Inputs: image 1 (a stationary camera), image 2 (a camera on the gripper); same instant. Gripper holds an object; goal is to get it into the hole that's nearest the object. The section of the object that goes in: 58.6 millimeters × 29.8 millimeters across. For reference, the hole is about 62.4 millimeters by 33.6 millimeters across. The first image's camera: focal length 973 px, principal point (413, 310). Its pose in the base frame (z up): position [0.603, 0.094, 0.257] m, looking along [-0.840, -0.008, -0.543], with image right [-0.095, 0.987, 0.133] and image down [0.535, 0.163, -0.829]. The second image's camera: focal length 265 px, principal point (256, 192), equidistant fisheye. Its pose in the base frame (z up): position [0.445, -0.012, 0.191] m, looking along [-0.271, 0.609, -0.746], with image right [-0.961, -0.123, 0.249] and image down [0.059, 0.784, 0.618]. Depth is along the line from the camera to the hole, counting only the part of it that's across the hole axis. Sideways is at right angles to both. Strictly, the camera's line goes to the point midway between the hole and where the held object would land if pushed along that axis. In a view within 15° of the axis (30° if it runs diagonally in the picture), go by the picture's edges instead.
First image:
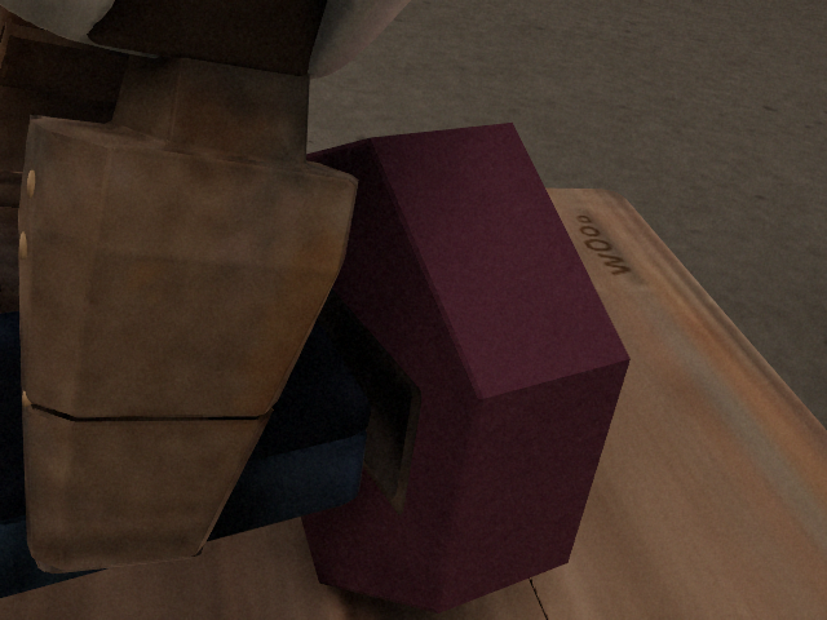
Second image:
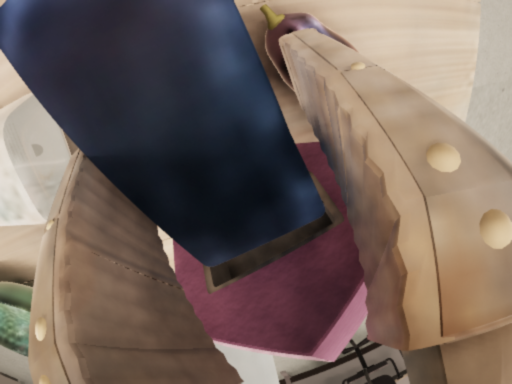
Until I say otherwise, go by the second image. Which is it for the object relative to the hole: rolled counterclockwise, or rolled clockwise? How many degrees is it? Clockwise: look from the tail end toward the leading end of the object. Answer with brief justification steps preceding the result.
Across its leading end, its midline runs from (207, 245) to (313, 194)
Matched to the hole, that would run from (207, 247) to (313, 192)
So it's rolled about 2° clockwise
Answer: Clockwise, 2°
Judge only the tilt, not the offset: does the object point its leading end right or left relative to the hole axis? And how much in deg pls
Left, 4°
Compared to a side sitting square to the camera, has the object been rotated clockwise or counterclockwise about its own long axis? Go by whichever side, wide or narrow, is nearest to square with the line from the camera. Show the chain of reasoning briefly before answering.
Across its leading end, its midline runs from (207, 245) to (313, 194)
Square to the camera, that would run from (209, 254) to (308, 186)
So it's rolled about 12° clockwise
Answer: Clockwise
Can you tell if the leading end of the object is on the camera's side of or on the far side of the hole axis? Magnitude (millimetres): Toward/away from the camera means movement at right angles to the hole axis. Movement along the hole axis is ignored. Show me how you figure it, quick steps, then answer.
The second image: leading end at (259, 221), hole at (262, 230)
The first image: leading end at (323, 378), hole at (341, 370)
Let g be the gap along the axis, d the offset away from the second image's camera, and s the offset to the right in the second image
s ≈ 1.8 mm
In the second image it looks 4.1 mm out along the axis: 0.67 g + 0.74 d - 0.01 s = 4.1
In the first image it looks 0.8 mm across the axis (down is positive): 0.9 d - 0.43 s = 0.8
Solving: g = 4.2 mm, d = 1.7 mm
Answer: Far side, 1.7 mm
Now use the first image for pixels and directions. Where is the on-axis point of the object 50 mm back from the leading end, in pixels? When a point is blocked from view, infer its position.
(118, 418)
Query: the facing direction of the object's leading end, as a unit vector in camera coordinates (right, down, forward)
[0.89, -0.15, 0.43]
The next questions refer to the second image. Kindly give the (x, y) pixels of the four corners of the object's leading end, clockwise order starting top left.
(205, 223), (302, 175), (326, 216), (210, 269)
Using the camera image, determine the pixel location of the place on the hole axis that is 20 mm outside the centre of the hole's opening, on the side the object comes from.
(240, 206)
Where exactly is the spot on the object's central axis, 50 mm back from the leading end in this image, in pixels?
(202, 138)
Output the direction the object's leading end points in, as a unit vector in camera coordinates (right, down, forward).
[0.40, 0.64, 0.65]
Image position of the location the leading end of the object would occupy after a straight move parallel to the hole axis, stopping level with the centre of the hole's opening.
(263, 225)
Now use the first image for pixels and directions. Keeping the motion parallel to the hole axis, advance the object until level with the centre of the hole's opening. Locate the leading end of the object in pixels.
(338, 374)
